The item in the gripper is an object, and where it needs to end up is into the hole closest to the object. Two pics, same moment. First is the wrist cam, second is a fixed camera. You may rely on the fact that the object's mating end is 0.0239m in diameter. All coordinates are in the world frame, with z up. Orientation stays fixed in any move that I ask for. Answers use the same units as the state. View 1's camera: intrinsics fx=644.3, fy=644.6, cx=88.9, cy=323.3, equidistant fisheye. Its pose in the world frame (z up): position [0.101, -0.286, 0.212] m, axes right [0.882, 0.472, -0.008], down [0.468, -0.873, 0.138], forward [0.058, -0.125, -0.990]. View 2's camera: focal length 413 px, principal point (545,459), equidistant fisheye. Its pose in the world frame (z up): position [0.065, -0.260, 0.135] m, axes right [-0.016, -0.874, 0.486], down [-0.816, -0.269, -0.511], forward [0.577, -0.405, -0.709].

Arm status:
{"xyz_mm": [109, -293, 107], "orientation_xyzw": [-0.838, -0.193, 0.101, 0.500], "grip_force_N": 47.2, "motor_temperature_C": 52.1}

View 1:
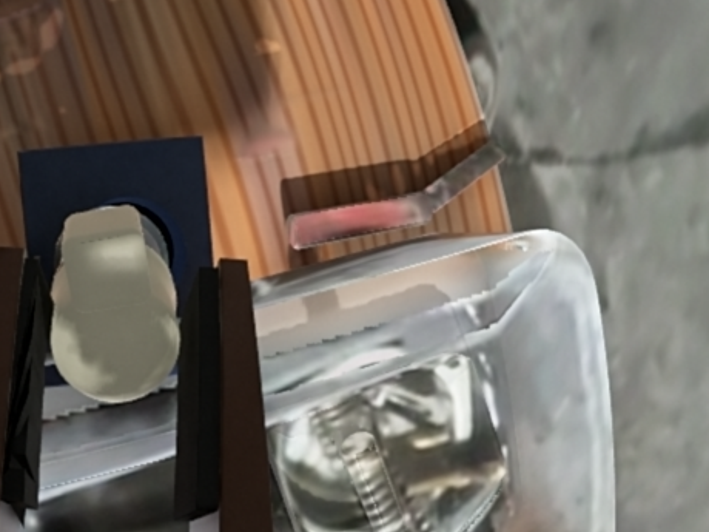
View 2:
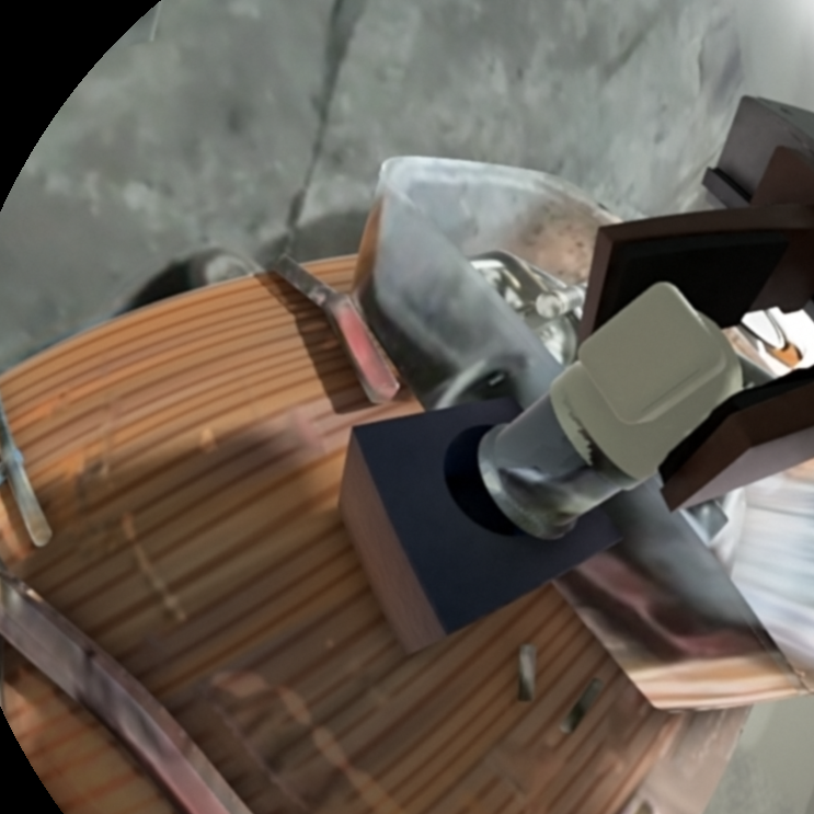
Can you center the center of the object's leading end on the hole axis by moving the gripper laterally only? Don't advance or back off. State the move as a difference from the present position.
[3, 3, 0]
